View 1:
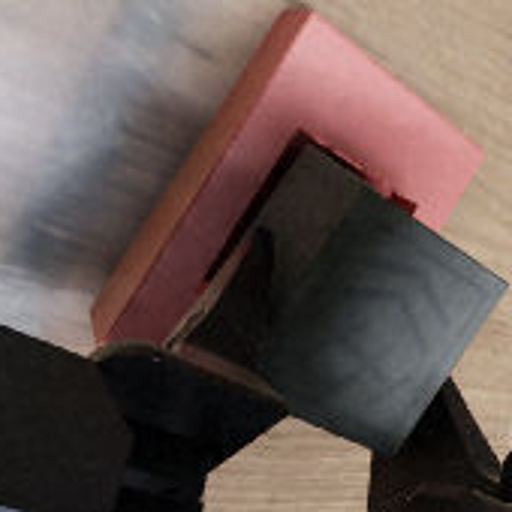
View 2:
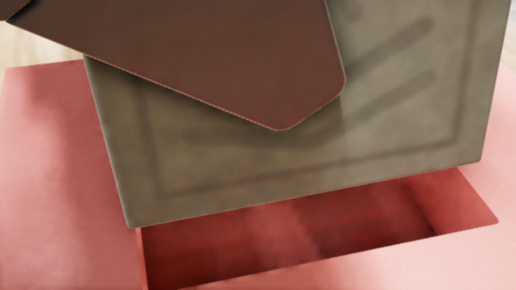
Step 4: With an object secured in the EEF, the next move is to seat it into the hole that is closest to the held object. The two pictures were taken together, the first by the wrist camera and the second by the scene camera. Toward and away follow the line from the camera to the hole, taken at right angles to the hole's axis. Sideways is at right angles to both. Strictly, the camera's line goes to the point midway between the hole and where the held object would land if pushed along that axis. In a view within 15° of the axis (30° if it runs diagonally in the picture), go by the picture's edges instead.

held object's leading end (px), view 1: (320, 258)
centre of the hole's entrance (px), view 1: (316, 245)
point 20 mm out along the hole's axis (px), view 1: (342, 267)
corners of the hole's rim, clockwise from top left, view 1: (299, 125), (419, 205), (331, 348), (193, 293)
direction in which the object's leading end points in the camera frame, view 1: [-0.39, -0.23, 0.89]
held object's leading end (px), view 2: (273, 114)
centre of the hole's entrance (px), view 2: (283, 146)
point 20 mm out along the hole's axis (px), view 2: (288, 59)
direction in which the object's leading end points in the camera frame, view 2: [0.07, 0.83, 0.55]
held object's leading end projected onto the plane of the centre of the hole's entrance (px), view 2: (272, 145)
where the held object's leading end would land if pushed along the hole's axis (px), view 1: (311, 249)

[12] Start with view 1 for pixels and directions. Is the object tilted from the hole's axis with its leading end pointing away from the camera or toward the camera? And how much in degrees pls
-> 6.8° away

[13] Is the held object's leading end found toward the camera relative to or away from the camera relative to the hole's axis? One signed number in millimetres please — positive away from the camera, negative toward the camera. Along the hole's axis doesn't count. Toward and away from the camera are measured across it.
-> 0

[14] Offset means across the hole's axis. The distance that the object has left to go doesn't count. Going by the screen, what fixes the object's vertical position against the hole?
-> Bring it higher

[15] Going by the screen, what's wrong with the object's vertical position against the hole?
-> It's low

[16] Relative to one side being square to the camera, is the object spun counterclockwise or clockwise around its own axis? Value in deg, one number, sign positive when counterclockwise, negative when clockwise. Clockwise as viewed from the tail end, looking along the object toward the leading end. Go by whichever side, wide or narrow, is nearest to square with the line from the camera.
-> 18.2

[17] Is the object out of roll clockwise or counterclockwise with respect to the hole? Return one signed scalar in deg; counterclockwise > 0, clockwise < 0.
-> -1.9
